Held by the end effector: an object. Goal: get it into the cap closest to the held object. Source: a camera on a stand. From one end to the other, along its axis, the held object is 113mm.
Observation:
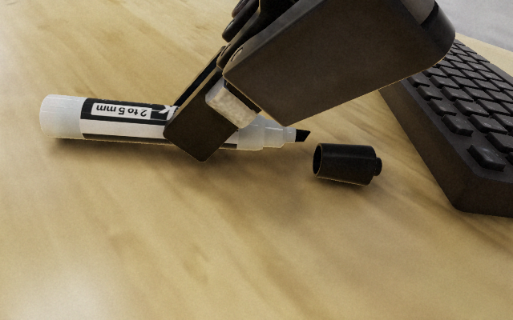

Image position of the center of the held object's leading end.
(309, 134)
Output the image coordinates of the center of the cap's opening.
(317, 159)
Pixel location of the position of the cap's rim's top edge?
(319, 145)
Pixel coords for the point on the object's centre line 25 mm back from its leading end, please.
(254, 130)
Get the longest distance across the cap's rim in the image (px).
29
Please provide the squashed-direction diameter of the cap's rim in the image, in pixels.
8
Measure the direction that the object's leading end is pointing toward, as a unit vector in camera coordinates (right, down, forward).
[1.00, 0.08, 0.06]
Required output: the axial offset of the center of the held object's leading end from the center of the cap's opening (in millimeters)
5
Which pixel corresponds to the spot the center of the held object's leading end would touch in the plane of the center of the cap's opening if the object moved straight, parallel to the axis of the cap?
(320, 135)
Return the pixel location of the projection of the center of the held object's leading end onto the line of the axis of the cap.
(307, 158)
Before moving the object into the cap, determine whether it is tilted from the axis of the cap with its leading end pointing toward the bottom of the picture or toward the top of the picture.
Up
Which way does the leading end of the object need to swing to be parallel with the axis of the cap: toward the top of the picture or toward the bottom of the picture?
Down
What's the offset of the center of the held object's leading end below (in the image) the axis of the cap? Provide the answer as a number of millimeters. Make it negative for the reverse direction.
-11
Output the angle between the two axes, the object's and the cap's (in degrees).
3
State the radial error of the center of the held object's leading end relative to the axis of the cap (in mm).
11
